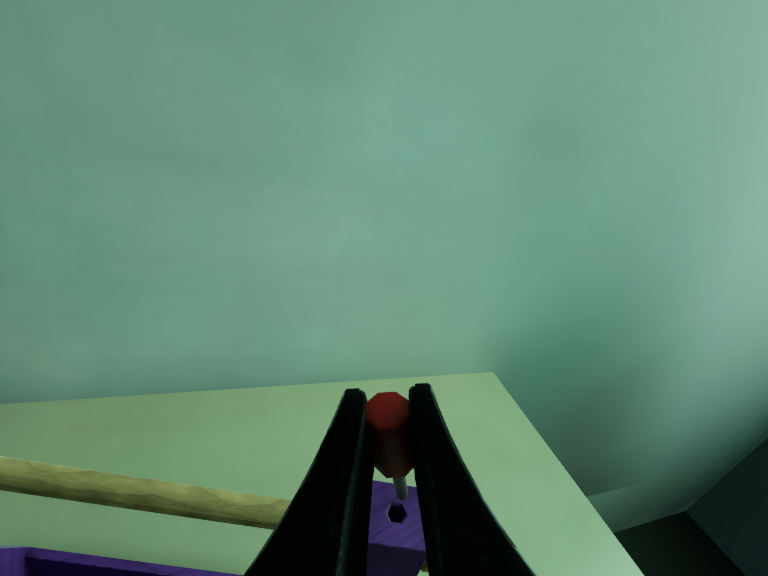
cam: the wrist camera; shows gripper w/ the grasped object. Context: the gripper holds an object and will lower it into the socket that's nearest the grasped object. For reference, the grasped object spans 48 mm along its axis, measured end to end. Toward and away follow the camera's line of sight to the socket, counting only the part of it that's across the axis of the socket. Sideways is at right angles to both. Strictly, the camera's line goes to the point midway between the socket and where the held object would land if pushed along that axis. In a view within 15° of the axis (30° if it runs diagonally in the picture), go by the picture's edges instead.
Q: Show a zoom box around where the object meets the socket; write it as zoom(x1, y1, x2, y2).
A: zoom(350, 450, 450, 550)
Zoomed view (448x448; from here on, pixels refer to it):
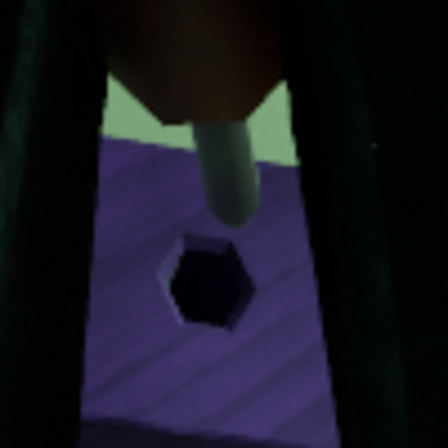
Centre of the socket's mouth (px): (205, 281)
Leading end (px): (236, 215)
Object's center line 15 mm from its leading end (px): (217, 109)
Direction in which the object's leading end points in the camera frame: [0.12, 0.83, 0.55]
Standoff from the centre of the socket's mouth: 9.5 mm
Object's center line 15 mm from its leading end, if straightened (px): (286, 98)
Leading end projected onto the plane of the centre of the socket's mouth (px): (207, 282)
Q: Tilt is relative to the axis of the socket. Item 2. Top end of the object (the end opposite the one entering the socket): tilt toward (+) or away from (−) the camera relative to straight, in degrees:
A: 12°
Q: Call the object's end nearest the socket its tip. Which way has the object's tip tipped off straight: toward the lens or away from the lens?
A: Away from the lens, by 12°.
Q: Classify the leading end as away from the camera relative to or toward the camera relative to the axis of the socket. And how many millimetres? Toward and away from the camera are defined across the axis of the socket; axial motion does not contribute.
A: 0.0 mm
